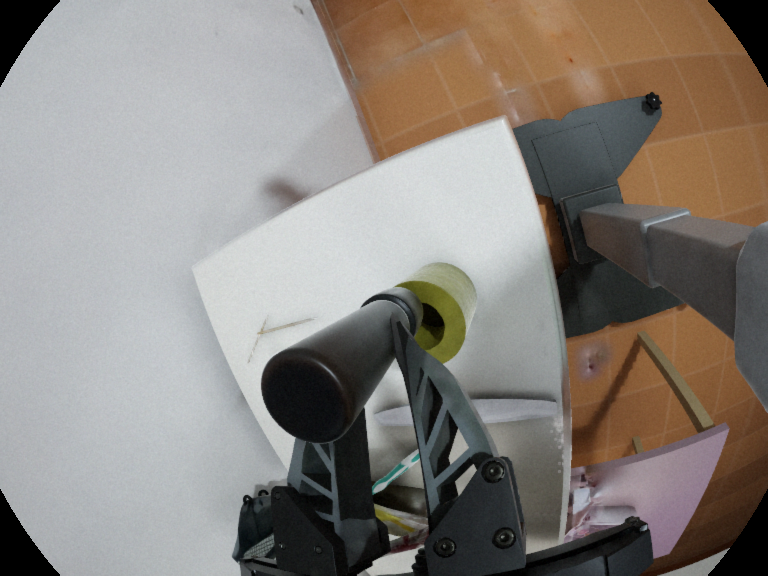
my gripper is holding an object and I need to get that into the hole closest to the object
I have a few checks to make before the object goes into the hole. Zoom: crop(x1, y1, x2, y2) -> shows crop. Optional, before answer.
crop(250, 220, 530, 500)
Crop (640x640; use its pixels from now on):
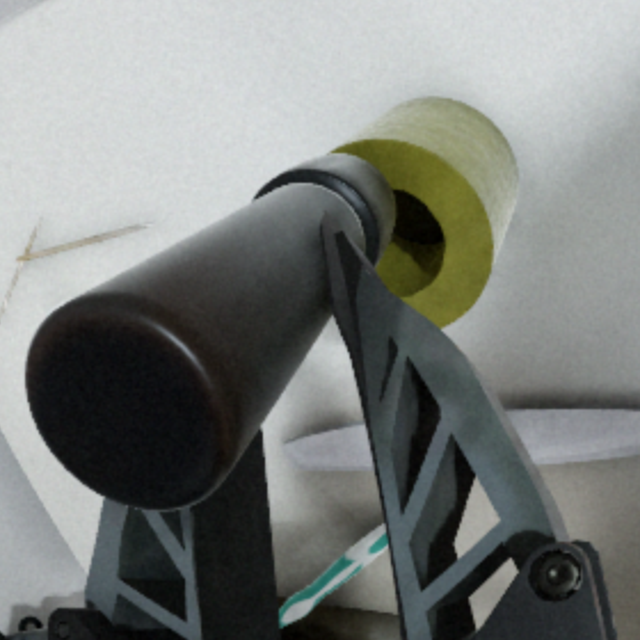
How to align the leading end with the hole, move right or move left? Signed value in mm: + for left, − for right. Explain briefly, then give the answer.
Leading end at (340, 209), hole at (386, 243)
Gap along the axis ≈ 4.9 mm
Pushed straight in, it lands at (346, 203)
Its miss has a component of 41.3 px left
Scale that way ≈ 3.5 px/mm
Offset = 41.3 / 3.5 = 11.8 mm
Answer: -11.8
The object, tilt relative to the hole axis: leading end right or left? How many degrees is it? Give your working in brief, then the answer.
Leading end at (340, 209)
50 mm back along its center line: (290, 256)
If it were straight, that would be at (252, 291)
The difference has a component of 36.5 px right
At about 4.56 px/mm, that's 36.5 / 4.56 = 8.0 mm
Its back end leans asin(8.0 / 50) = 9° that way, so its leading end points left
Answer: Left, 9°
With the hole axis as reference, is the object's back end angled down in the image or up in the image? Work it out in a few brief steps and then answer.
Leading end at (340, 209)
50 mm back along its center line: (290, 256)
If it were straight, that would be at (252, 291)
The difference has a component of 39.9 px up in the image
At about 4.41 px/mm, that's 39.9 / 4.41 = 9.0 mm
Its back end leans asin(9.0 / 50) = 10° that way, so its leading end points down in the image
Answer: Up
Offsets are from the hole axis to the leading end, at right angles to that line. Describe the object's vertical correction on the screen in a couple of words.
Move it down
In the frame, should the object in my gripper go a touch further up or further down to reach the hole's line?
down
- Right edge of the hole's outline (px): (445, 253)
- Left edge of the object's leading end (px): (285, 203)
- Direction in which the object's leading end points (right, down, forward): [0.24, -0.11, 0.96]
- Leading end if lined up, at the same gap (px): (380, 251)
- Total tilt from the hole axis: 14°
